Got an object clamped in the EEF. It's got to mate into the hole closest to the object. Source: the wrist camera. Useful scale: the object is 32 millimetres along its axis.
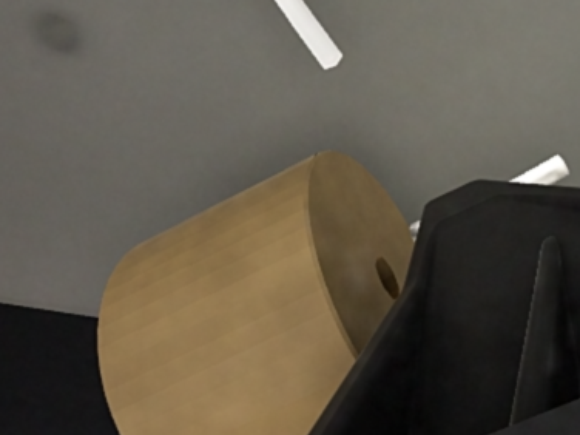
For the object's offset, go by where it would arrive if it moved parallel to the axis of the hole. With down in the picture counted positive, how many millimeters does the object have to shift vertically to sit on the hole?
5 mm
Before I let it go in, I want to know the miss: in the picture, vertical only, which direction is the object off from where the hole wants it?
Up
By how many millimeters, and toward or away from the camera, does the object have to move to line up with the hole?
2 mm toward the camera.
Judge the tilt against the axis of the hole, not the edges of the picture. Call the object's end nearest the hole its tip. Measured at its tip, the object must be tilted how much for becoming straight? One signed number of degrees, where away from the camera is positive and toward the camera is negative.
-6°
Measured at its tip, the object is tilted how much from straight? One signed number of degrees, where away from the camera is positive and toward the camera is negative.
+6°
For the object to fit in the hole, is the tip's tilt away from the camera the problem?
Yes
